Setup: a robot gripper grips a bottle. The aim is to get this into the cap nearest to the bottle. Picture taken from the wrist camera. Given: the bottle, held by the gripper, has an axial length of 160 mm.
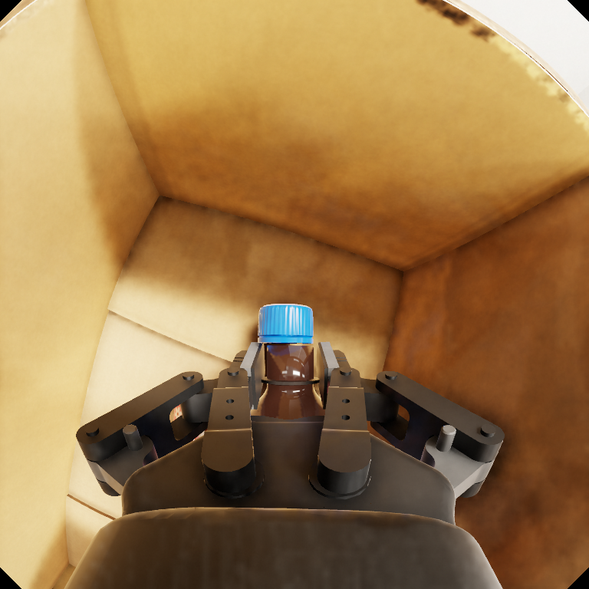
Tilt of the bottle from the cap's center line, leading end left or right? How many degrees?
0°
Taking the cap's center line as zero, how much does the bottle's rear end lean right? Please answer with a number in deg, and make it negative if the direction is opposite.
0
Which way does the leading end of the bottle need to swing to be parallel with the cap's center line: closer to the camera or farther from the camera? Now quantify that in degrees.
0°
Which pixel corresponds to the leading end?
(290, 345)
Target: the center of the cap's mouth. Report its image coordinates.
(285, 343)
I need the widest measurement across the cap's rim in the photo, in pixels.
48 px
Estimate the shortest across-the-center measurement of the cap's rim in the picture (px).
1 px
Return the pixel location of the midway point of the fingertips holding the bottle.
(290, 362)
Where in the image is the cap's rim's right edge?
(309, 343)
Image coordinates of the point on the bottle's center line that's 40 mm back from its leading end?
(290, 417)
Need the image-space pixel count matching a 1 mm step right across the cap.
1.8
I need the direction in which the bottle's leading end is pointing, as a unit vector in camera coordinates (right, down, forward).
[0.00, -0.98, 0.20]
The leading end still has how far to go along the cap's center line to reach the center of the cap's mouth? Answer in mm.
1.3 mm
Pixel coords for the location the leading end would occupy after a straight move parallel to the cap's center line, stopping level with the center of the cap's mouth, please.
(290, 343)
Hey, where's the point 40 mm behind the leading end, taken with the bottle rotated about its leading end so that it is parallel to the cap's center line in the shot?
(289, 417)
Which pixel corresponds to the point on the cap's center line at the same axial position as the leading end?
(285, 345)
